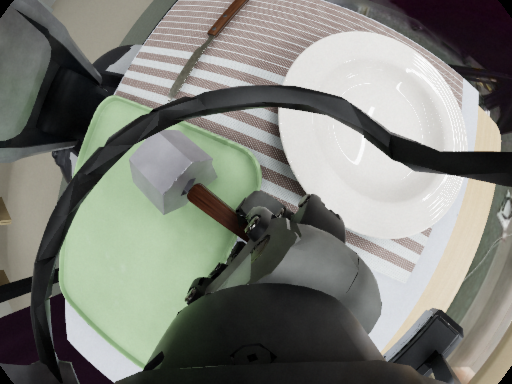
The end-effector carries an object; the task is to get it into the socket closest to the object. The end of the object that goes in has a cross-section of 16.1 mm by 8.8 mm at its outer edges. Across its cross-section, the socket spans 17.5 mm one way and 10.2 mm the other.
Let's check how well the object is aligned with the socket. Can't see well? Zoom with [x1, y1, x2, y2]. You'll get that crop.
[160, 140, 260, 240]
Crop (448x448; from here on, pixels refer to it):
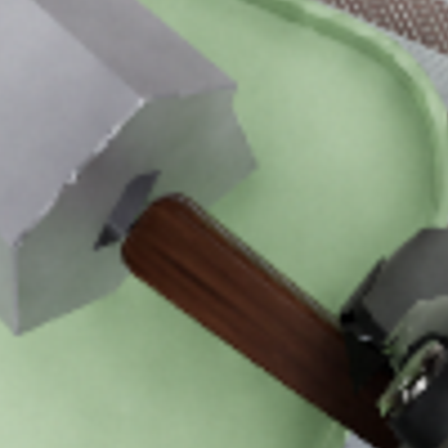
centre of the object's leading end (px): (140, 219)
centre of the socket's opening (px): (126, 210)
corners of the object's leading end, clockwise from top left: (153, 195), (167, 186), (128, 242), (113, 254)
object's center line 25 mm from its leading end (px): (250, 304)
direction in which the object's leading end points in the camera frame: [-0.79, -0.61, -0.12]
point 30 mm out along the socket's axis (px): (247, 320)
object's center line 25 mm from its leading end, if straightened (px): (241, 311)
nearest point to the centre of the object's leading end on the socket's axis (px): (139, 222)
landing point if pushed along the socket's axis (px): (127, 207)
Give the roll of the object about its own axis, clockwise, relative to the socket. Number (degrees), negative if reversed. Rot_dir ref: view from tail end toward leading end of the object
9
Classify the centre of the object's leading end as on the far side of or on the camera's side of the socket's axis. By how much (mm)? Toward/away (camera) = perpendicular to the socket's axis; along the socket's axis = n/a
Hard to tell from this view: probably between 3.0 mm to the camera's side and 7.0 mm to the far side. A closer look or another angle would help.
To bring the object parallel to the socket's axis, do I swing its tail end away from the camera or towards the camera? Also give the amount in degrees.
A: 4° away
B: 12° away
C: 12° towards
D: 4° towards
C
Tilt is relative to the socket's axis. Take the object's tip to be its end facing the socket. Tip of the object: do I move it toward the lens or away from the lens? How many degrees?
Away from the lens, 12°
